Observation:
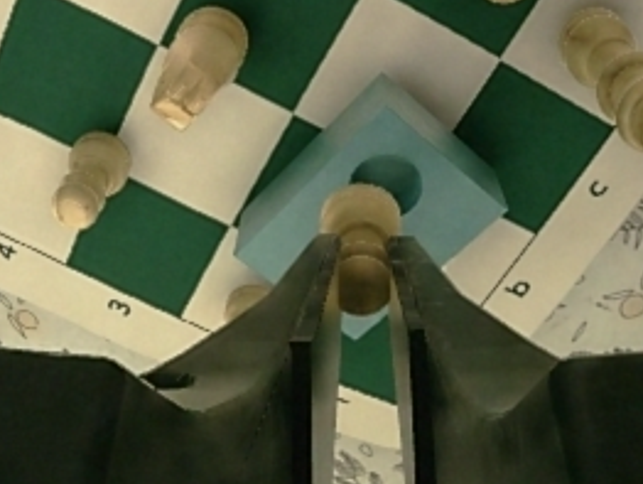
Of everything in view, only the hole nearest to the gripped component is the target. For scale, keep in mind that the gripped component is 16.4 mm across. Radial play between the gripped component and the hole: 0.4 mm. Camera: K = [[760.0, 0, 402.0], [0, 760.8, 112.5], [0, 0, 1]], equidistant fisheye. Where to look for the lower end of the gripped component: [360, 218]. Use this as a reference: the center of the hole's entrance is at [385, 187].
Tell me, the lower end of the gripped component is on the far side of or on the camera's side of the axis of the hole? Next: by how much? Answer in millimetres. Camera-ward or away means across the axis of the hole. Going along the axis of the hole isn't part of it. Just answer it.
Camera's side, 3.5 mm
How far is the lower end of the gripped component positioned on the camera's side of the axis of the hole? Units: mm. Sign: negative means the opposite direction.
3.5
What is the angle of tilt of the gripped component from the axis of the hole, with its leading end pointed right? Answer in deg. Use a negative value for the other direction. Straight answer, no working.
1
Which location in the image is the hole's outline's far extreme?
[387, 219]
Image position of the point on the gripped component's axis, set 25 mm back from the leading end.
[361, 290]
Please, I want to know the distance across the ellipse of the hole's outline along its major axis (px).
75 px
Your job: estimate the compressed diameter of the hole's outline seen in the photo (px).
65 px
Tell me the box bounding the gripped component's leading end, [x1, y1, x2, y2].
[320, 182, 400, 251]
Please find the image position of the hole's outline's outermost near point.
[383, 154]
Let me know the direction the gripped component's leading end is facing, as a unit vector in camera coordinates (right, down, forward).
[-0.06, -0.40, 0.92]
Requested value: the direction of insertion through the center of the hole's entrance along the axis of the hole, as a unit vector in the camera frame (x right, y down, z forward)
[-0.07, -0.41, 0.91]
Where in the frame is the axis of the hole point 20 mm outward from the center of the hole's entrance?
[390, 235]
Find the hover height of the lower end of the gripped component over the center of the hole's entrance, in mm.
17.7 mm
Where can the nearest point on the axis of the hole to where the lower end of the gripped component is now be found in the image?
[389, 229]
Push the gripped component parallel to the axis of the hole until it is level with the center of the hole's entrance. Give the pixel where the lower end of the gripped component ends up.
[358, 176]
